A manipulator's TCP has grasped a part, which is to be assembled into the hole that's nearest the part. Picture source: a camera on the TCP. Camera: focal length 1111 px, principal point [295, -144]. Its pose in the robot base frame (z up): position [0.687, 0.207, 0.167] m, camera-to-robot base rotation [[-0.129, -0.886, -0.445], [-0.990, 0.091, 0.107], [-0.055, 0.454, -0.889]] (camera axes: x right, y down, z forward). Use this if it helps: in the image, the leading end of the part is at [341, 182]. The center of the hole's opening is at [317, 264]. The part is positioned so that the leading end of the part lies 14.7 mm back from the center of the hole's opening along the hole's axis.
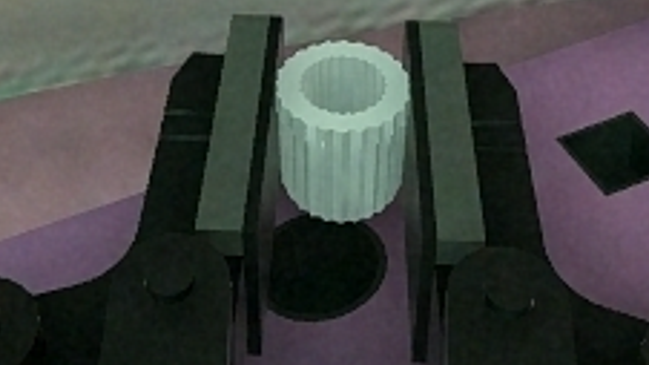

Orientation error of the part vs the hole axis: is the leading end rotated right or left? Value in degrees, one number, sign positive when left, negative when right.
7
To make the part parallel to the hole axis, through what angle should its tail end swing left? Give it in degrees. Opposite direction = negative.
7
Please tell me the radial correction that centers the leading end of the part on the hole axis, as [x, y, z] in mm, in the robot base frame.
[0.0, 5.0, -0.1]
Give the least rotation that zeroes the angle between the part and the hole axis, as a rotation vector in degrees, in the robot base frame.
[0, 3, 7]
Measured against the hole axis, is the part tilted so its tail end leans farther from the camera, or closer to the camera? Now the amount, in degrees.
closer, 4 degrees
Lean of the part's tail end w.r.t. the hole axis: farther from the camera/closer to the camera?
closer
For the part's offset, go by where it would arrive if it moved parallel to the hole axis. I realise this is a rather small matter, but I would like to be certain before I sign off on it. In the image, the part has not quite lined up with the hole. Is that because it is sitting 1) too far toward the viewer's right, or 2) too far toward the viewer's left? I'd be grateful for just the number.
1
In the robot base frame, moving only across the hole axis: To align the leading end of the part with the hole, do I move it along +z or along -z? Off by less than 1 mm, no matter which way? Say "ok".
ok
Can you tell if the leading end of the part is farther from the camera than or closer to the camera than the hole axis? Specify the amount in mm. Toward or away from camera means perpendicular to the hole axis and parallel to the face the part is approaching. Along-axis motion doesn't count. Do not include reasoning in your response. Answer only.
closer, 0.8 mm
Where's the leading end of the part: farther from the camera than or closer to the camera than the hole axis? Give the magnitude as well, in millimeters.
closer, 0.8 mm
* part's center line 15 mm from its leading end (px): [342, 97]
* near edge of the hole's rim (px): [324, 313]
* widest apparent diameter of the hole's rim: 123 px
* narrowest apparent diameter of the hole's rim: 95 px
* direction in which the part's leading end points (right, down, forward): [0.01, 0.87, 0.49]
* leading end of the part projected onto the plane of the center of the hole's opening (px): [352, 262]
